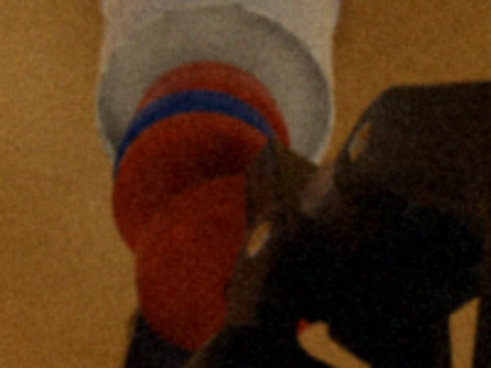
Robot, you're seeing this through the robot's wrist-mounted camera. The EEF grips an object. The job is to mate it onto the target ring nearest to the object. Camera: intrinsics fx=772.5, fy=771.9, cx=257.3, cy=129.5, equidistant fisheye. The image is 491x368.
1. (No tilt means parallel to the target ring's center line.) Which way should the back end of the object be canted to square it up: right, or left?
It should be canted left.
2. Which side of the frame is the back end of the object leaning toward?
Right
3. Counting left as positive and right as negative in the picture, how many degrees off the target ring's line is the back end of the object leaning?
-12°
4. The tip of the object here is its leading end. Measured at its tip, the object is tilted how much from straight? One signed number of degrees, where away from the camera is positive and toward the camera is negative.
-3°
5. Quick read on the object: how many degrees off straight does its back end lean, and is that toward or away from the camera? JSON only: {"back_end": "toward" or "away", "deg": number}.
{"back_end": "away", "deg": 3}
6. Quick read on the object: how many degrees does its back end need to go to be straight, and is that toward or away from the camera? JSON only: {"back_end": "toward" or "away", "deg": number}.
{"back_end": "toward", "deg": 3}
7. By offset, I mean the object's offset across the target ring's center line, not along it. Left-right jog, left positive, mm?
6 mm
